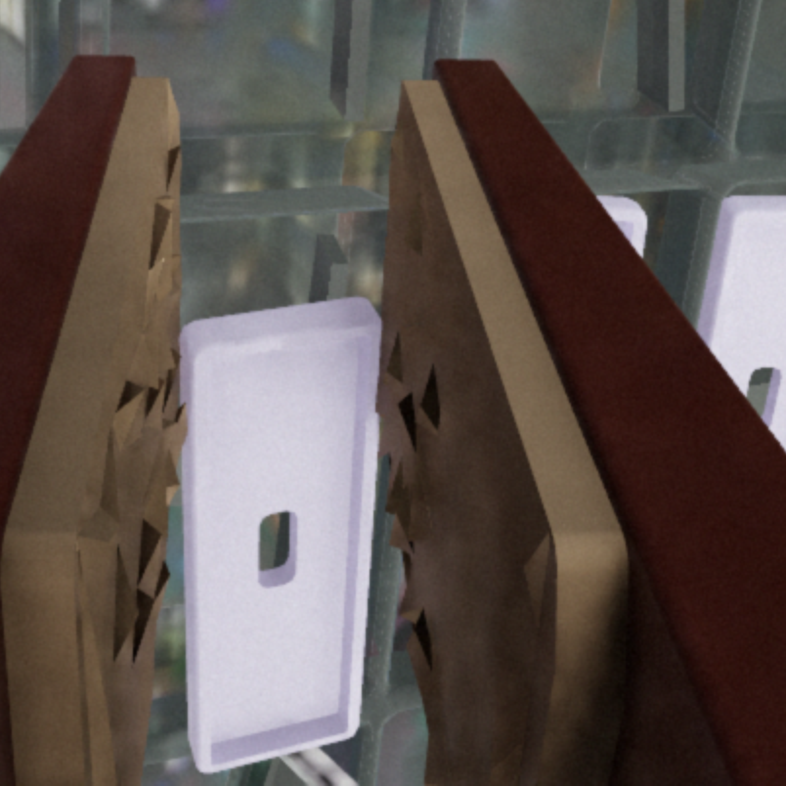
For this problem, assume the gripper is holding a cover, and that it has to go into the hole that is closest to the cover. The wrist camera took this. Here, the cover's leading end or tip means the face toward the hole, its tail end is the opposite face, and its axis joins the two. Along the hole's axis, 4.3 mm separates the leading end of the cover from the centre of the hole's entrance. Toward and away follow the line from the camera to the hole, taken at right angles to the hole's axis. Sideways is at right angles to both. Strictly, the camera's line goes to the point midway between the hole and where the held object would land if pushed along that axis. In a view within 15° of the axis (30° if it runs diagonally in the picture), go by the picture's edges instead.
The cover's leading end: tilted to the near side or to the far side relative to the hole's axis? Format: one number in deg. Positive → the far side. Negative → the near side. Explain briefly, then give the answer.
If it were straight, the cover would be seen about 41° from end-on
It's seen about 46° from end-on
Its tail end leans 46 - 41 = 5° to the far side, so its leading end points to the near side
So: -5

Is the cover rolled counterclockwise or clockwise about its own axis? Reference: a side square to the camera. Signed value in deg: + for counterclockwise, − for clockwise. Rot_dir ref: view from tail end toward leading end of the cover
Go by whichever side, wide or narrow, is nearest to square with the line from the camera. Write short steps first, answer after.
Across its leading end, its midline runs from x=182, y=550 to x=356, y=516
Square to the camera, that would run from x=186, y=570 to x=353, y=496
So it's rolled about 17° clockwise
So: -17

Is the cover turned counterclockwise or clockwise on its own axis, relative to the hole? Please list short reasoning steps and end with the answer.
Across its leading end, its midline runs from x=182, y=550 to x=356, y=516
Matched to the hole, that would run from x=182, y=545 to x=355, y=521
So it's rolled about 4° counterclockwise
So: Counterclockwise

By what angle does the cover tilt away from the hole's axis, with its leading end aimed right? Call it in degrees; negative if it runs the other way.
4

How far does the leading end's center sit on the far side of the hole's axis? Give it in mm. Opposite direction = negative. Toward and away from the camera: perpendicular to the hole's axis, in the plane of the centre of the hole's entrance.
0.2

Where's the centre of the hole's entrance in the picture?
x=252, y=492

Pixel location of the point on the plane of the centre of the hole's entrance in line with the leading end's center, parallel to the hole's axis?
x=251, y=495

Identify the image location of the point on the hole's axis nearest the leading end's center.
x=271, y=530
